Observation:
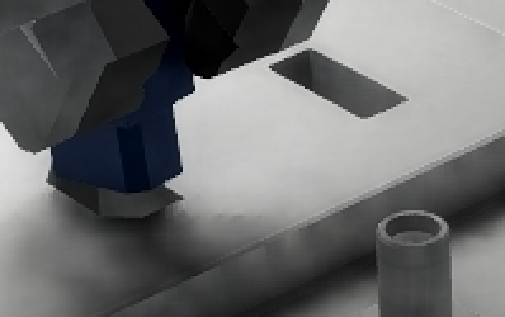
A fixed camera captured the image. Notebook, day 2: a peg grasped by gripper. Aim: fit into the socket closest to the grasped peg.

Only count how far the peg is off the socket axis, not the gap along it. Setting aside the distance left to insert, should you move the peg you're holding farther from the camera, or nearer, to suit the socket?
Farther
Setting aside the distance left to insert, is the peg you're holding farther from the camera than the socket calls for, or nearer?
Nearer
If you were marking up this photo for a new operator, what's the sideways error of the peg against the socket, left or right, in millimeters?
Right, 1 mm
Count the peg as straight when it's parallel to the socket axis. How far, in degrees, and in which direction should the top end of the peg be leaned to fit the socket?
4° to the right
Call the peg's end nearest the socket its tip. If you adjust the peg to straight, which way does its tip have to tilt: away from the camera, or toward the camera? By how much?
Away from the camera, 7 degrees
